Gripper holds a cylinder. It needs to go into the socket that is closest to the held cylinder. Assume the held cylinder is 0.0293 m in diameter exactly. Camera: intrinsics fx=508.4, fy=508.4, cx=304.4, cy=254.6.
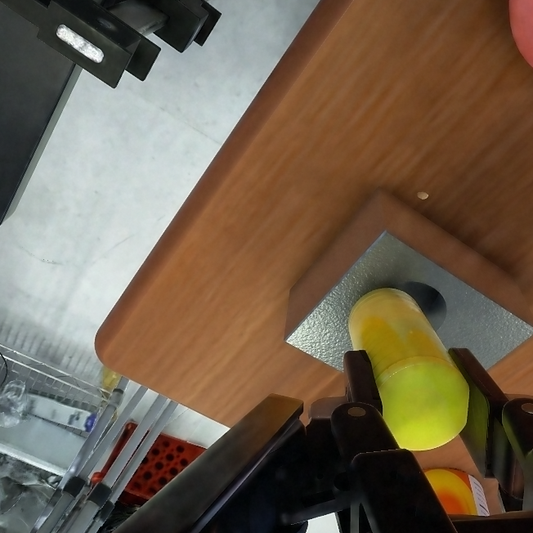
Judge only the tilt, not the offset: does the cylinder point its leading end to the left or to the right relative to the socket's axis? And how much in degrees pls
8 degrees left

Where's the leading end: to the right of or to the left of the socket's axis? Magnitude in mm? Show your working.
Leading end at (384, 322), socket at (406, 313)
Gap along the axis ≈ 5.2 mm
Pushed straight in, it lands at (383, 313)
Its miss has a component of 22.6 px to the left
Scale that way ≈ 2.5 px/mm
Offset = 22.6 / 2.5 = 9.0 mm
So: 9.0 mm left

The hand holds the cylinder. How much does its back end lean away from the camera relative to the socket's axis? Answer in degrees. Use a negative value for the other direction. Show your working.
Leading end at (384, 322)
50 mm back along its center line: (413, 389)
If it were straight, that would be at (397, 426)
The difference has a component of 29.2 px nearer to the camera
At about 2.16 px/mm, that's 29.2 / 2.16 = 13.5 mm
Its back end leans asin(13.5 / 50) = 16° that way, so its leading end points further from the camera
So: -16

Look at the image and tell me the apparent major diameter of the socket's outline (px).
80

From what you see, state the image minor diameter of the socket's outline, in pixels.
60

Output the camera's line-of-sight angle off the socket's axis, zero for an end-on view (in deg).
40

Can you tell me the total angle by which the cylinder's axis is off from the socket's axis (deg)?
18
